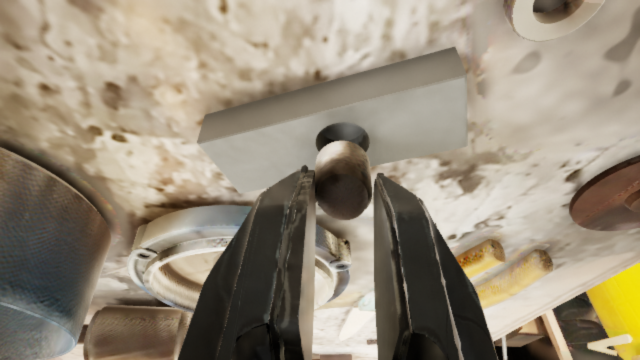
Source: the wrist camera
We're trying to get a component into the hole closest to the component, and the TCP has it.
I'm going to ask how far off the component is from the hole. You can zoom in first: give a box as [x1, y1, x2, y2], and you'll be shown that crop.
[280, 90, 420, 230]
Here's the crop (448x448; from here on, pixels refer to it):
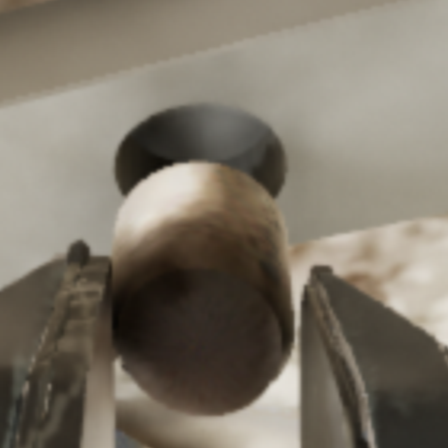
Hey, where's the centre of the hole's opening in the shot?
(201, 171)
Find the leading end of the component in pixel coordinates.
(200, 242)
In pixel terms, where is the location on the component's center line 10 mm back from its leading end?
(198, 300)
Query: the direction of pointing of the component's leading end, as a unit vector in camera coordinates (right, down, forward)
[0.07, -0.54, 0.84]
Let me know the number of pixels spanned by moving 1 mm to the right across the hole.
10.0
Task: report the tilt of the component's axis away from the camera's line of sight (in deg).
31 degrees
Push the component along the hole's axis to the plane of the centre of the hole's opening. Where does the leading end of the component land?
(197, 173)
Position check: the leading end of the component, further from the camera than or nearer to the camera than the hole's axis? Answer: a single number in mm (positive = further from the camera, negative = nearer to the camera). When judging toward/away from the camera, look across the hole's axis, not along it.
0.2
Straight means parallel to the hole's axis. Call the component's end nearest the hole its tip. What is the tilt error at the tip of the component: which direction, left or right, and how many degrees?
Right, 3°
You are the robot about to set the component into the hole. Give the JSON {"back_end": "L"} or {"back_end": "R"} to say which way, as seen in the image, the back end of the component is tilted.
{"back_end": "L"}
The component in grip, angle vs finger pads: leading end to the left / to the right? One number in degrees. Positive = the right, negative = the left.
0
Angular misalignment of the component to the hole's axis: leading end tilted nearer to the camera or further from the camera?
Further
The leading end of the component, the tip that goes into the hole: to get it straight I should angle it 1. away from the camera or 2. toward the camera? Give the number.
2
